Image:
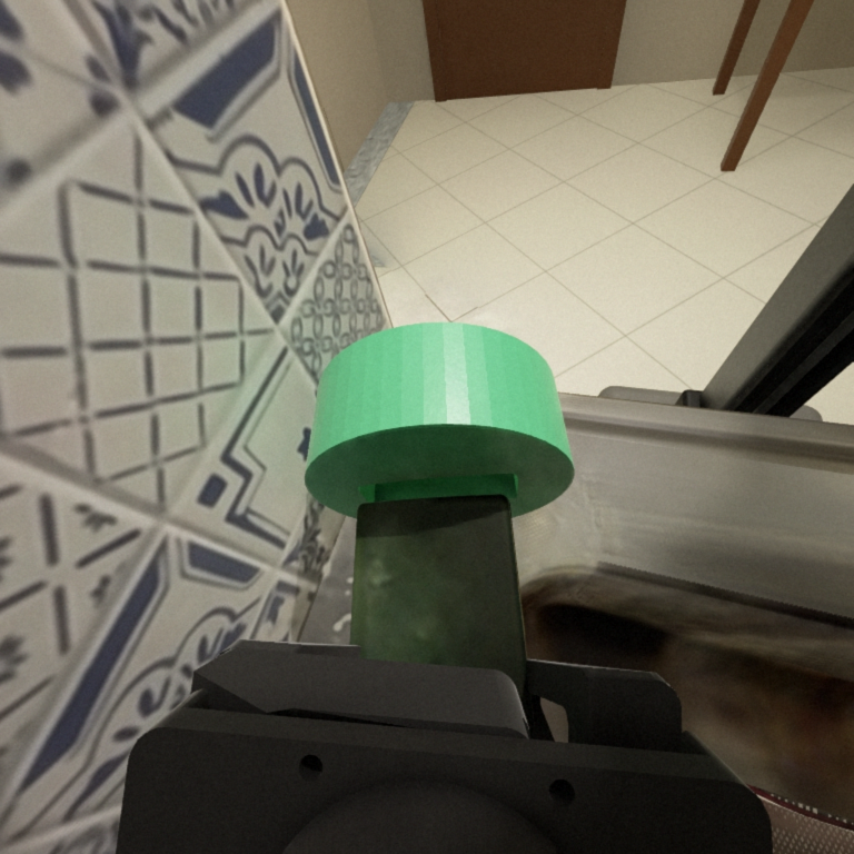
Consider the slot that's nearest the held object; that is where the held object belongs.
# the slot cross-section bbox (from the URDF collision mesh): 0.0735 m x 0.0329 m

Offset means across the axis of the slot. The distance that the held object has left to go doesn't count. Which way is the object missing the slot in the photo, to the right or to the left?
It's missing it to the left.
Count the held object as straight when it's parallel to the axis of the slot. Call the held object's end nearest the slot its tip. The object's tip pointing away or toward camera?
toward
